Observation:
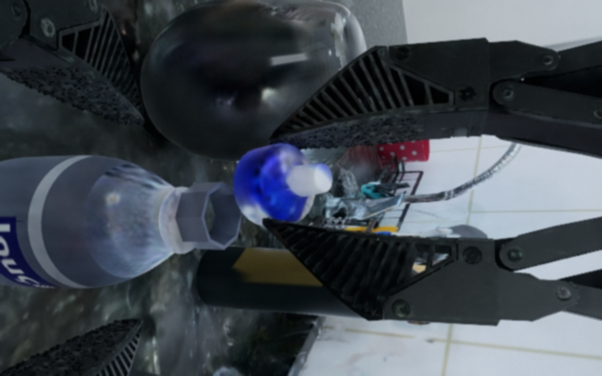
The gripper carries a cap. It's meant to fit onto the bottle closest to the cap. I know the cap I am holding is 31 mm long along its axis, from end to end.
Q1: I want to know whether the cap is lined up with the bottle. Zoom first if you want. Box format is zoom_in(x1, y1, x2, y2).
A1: zoom_in(190, 100, 410, 320)
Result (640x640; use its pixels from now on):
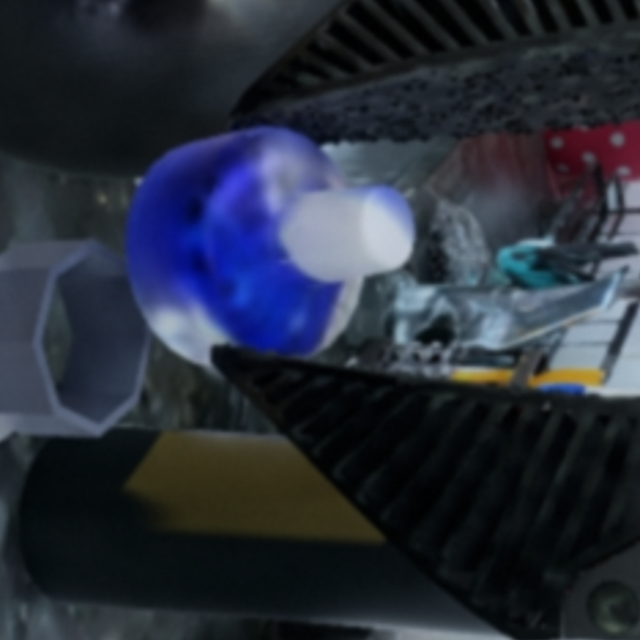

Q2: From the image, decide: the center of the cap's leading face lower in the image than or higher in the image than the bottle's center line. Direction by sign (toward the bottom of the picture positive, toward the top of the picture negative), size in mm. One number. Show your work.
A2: Leading end at [210, 254], bottle at [96, 337]
Gap along the axis ≈ 8.0 mm
Pushed straight on, it lands at [160, 256]
Its miss has a component of 79.1 px toward the top of the picture
Scale that way ≈ 7.64 px/mm
Offset = 79.1 / 7.64 = 10.4 mm
So: -10.4

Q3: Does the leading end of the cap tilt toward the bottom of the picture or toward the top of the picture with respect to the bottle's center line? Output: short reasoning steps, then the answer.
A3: Leading end at [210, 254]
30 mm back along its center line: [384, 227]
If it were straight, that would be at [419, 244]
The difference has a component of 15.3 px toward the top of the picture
At about 8.31 px/mm, that's 15.3 / 8.31 = 1.8 mm
Its tail end leans asin(1.8 / 30) = 3° that way, so its leading end points toward the bottom of the picture
So: down

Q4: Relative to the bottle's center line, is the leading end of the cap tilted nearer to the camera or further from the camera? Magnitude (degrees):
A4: further, 15°

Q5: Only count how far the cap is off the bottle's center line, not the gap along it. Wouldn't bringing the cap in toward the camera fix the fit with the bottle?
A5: Yes

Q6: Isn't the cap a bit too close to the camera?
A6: No
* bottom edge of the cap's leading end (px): [218, 366]
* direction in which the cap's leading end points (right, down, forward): [-0.74, 0.10, 0.66]
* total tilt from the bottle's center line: 16°
